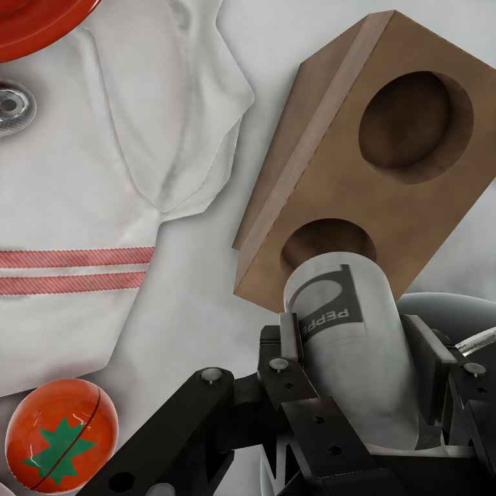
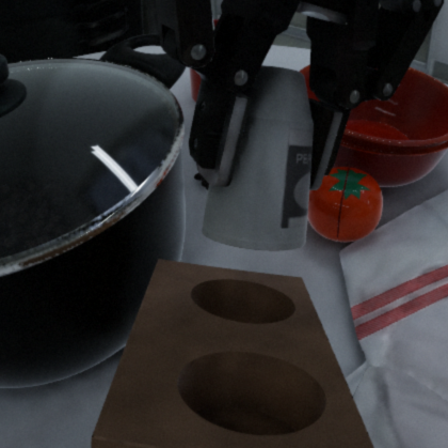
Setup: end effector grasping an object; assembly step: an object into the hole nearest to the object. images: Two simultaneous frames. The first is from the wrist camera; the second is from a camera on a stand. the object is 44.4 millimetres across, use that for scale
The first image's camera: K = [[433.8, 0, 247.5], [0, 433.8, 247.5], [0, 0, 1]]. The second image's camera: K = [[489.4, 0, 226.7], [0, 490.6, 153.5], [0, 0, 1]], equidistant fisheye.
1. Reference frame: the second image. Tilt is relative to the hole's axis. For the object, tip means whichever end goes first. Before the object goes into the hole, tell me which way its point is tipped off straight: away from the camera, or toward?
Toward
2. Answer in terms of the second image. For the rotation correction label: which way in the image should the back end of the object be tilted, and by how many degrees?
Right, 2°
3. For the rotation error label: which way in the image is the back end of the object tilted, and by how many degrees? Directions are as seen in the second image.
Left, 2°
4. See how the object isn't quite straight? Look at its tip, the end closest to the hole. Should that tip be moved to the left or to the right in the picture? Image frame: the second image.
Left
